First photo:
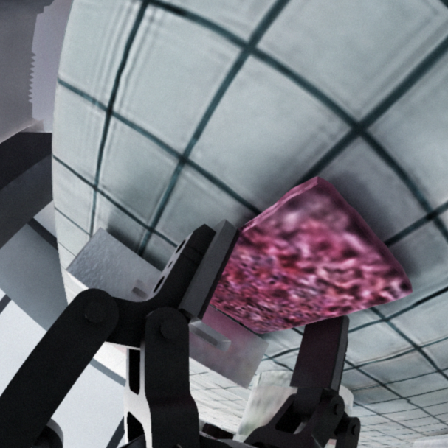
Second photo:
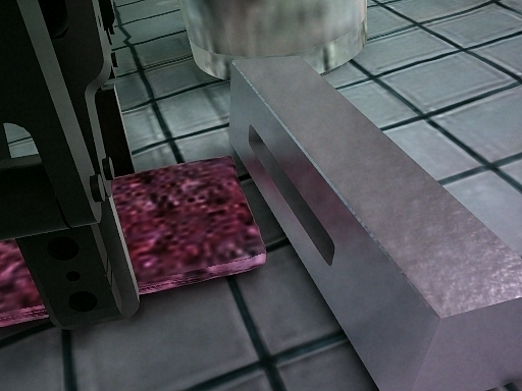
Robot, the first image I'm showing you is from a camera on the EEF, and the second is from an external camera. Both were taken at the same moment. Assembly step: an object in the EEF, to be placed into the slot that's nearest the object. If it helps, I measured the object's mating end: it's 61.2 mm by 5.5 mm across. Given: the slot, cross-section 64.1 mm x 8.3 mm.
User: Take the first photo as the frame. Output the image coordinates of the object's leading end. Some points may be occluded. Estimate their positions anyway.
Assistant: (220, 307)
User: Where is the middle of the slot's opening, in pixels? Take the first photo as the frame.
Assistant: (181, 317)
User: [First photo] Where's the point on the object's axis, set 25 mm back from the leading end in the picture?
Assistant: (248, 297)
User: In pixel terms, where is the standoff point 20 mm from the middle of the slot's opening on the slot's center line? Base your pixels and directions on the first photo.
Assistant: (191, 313)
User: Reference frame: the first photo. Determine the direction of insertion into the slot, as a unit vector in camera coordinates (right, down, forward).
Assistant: [-0.39, 0.31, 0.87]
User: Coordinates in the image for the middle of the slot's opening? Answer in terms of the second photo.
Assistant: (284, 184)
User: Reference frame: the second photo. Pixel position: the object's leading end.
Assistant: (248, 201)
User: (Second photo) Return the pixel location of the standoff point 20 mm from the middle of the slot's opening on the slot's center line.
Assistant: (217, 194)
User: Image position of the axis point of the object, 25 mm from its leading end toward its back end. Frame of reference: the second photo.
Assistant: (173, 217)
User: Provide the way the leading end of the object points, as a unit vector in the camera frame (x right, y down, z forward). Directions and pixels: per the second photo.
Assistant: [0.97, -0.20, 0.12]
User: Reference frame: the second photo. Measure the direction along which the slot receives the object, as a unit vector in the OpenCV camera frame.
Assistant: [0.94, -0.15, 0.31]
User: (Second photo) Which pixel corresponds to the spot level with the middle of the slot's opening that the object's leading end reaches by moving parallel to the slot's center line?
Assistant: (262, 198)
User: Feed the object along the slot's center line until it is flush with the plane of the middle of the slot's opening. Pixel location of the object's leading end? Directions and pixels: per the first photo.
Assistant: (217, 308)
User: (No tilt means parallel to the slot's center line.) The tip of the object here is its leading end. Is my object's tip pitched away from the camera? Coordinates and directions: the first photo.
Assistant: No.
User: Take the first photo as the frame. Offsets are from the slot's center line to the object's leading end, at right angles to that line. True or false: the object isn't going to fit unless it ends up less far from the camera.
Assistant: True
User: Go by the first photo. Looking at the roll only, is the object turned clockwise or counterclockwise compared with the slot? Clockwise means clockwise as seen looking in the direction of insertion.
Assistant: counterclockwise
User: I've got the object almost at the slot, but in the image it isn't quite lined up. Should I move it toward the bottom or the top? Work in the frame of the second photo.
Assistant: top
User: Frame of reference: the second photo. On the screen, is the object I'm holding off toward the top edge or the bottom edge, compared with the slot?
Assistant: bottom
